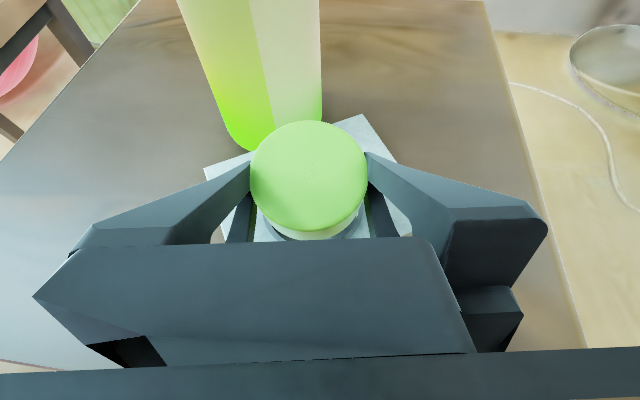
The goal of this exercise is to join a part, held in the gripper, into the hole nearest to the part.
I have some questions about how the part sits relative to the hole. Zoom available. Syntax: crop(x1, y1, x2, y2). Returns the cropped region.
crop(220, 90, 430, 300)
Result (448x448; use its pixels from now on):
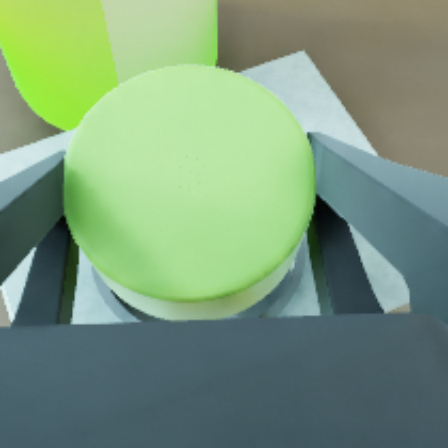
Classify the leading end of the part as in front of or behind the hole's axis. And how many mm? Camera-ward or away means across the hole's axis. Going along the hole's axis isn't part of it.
5 mm in front
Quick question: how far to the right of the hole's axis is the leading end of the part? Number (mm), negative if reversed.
0
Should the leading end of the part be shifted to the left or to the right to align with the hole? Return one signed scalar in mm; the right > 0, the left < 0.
0
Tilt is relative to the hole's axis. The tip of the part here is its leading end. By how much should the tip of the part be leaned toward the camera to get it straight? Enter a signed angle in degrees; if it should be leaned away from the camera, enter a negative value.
11.3°
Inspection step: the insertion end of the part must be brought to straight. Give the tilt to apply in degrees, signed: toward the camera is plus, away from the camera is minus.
11.3°
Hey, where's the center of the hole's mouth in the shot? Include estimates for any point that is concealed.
[198, 244]
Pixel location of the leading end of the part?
[193, 214]
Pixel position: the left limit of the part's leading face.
[83, 223]
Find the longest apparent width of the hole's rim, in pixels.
195
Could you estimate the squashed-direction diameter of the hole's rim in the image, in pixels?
171
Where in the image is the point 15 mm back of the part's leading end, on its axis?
[190, 187]
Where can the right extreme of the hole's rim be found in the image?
[294, 236]
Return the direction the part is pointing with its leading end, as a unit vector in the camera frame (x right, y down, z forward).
[0.01, 0.31, 0.95]
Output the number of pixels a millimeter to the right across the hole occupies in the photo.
3.9
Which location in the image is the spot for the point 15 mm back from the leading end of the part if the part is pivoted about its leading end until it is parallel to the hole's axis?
[189, 174]
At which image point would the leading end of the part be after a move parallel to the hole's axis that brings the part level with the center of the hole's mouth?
[197, 260]
